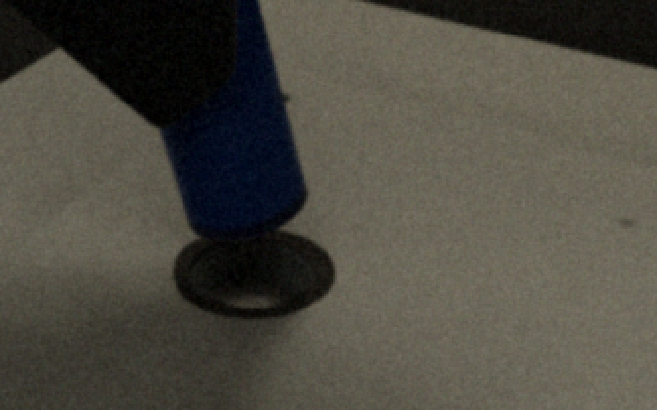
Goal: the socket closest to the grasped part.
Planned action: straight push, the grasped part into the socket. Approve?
Not yet. Tilt the grasped part's top 14° to the right, pivoting on its leading end. Then push it straight in.
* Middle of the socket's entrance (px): (251, 270)
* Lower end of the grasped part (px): (248, 209)
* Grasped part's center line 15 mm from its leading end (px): (220, 109)
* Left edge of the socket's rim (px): (188, 271)
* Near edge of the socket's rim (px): (252, 308)
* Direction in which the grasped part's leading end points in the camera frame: [0.29, 0.77, 0.57]
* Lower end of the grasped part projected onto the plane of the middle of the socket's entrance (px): (248, 270)
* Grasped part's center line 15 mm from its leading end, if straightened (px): (248, 106)
